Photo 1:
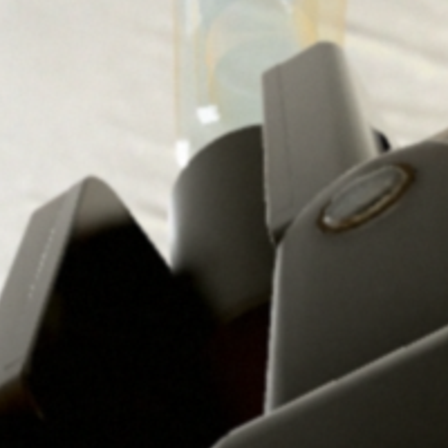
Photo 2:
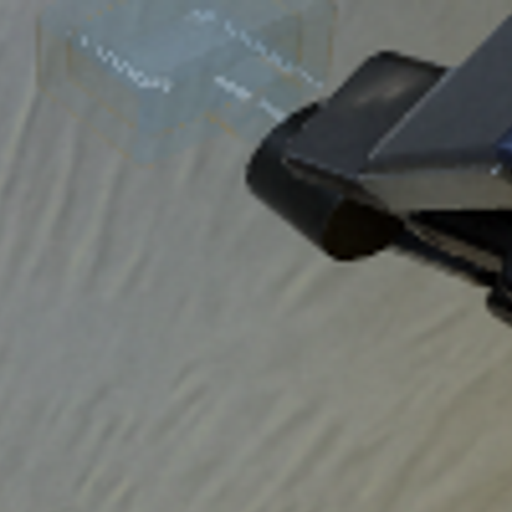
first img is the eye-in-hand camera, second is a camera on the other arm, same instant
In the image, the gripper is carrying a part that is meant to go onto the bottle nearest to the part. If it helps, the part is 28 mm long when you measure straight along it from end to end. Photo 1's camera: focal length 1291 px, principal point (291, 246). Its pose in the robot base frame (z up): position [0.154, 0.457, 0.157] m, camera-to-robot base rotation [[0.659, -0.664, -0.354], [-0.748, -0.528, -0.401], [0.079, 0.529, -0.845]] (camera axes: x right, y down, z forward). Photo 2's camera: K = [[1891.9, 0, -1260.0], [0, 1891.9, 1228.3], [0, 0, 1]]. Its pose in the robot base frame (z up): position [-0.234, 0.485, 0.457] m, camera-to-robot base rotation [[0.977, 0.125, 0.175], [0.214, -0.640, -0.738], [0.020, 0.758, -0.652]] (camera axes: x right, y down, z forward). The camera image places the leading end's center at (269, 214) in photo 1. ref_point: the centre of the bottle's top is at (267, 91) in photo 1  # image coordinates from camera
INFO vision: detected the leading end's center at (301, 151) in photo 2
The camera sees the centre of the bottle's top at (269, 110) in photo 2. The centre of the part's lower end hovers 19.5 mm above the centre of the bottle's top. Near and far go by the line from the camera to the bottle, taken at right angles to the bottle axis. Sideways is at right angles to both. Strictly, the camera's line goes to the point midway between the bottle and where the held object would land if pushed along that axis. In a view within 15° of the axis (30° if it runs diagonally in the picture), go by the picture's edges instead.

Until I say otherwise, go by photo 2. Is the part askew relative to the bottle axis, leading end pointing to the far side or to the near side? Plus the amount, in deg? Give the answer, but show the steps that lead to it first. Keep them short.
If it were straight, the part would be seen about 41° from end-on
It's seen about 43° from end-on
Its tail end leans 43 - 41 = 2° to the far side, so its leading end points to the near side
Answer: Near side, 2 deg
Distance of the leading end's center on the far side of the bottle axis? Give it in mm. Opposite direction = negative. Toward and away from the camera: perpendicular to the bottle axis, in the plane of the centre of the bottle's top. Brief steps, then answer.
Photo 2: leading end at (301, 151), bottle at (269, 110)
Photo 1: leading end at (269, 214), bottle at (267, 91)
Let g be the gap along the axis, d the offset away from photo 2's camera, and s the offset downward in photo 2
s ≈ 2.3 mm
In photo 2 it looks 10.2 mm out along the axis: 0.64 g + 0.77 d = 10.2
In photo 1 it looks 11.5 mm out along the axis: 0.43 g - 0.44 d + 0.79 s = 11.5
Solving: g = 19.5 mm, d = -3.0 mm
Answer: -3.0
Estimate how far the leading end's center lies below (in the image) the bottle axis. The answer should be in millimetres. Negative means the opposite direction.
2.3
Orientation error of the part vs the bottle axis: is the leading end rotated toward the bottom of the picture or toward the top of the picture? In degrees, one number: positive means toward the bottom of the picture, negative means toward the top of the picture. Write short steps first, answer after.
Leading end at (301, 151)
20 mm back along its center line: (358, 194)
If it were straight, that would be at (359, 191)
The difference has a component of 3.0 px toward the bottom of the picture
At about 7.21 px/mm, that's 3.0 / 7.21 = 0.4 mm
Its tail end leans asin(0.4 / 20) = 1° that way, so its leading end points toward the top of the picture
Answer: -1
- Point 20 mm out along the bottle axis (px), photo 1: (281, 183)
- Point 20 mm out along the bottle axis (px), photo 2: (323, 147)
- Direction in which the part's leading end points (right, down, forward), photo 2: [-0.04, -0.78, 0.63]
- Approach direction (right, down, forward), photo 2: [-0.02, -0.76, 0.65]
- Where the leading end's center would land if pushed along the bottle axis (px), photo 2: (249, 114)
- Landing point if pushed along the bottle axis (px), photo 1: (258, 122)
